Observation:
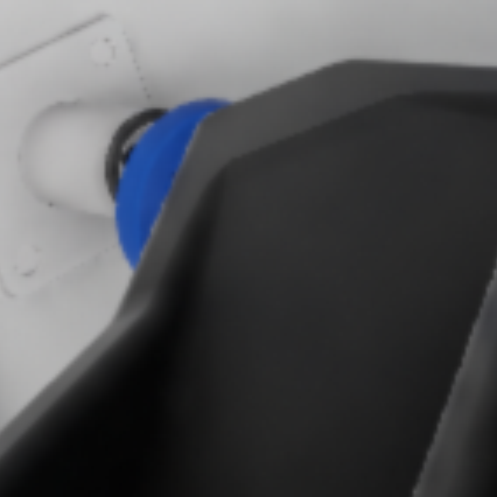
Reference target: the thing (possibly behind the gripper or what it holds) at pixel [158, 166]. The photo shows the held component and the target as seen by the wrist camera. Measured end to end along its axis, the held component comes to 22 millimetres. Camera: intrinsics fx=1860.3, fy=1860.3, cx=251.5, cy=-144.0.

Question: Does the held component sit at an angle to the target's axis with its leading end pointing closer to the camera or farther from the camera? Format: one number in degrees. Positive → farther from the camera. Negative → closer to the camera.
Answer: -3
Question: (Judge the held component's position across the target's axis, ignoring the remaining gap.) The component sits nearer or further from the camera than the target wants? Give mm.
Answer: Further, 1.4 mm.
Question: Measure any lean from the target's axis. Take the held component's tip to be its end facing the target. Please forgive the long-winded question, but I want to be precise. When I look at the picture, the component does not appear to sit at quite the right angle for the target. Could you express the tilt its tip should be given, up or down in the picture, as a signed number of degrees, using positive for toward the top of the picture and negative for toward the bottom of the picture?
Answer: -6°
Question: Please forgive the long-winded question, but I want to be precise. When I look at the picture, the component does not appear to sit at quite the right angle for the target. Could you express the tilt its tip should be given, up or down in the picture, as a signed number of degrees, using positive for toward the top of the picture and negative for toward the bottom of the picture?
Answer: -6°
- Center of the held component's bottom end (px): (200, 198)
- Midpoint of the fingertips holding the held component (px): (331, 172)
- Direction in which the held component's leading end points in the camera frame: [-0.55, -0.04, 0.83]
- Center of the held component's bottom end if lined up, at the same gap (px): (187, 170)
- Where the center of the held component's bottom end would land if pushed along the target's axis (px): (171, 193)
